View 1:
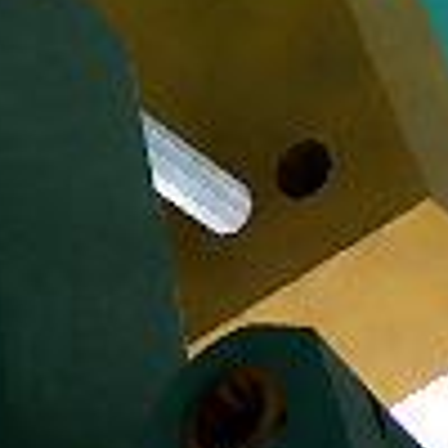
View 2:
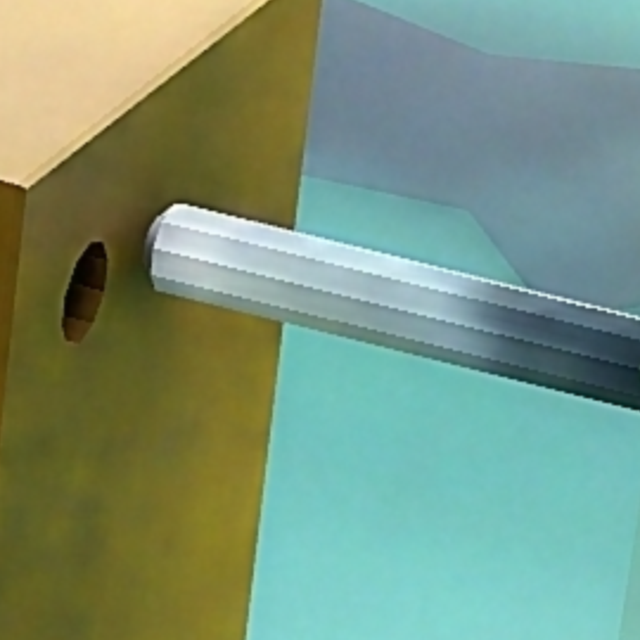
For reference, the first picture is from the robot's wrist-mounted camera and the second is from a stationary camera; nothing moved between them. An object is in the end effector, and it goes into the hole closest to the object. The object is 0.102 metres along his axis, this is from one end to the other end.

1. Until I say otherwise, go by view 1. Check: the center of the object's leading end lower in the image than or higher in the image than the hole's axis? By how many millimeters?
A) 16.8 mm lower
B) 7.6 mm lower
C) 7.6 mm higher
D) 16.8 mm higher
B
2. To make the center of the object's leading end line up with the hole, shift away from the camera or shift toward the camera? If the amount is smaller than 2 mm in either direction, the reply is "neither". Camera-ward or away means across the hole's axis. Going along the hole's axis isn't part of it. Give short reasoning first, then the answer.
View 1: leading end at (234, 211), hole at (303, 169)
View 2: leading end at (154, 243), hole at (84, 293)
Let g be the gap along the axis, d the offset away from view 1's camera, and s the offset downward in view 1
s ≈ 7.6 mm
In view 1 it looks 3.1 mm out along the axis: 0.64 g + 0.77 d - 0.02 s = 3.1
In view 2 it looks 3.2 mm out along the axis: 0.94 g + 0.27 d + 0.2 s = 3.2
Solving: g = 0.8 mm, d = 3.6 mm
Answer: Toward
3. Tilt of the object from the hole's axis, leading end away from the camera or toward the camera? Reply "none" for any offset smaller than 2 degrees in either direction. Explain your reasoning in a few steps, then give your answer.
If it were straight, the object would be seen about 40° from end-on
It's seen about 39° from end-on
Its rear end leans 40 - 39 = 1° toward the camera, so its leading end points away from the camera
Answer: none
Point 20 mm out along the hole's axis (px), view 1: (195, 85)
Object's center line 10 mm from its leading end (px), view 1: (181, 174)
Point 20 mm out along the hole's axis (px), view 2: (395, 376)
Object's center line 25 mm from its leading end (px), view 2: (539, 339)
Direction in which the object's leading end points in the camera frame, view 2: [-0.93, -0.23, 0.29]
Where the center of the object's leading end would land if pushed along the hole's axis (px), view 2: (141, 240)
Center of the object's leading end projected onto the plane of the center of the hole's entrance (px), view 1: (238, 214)
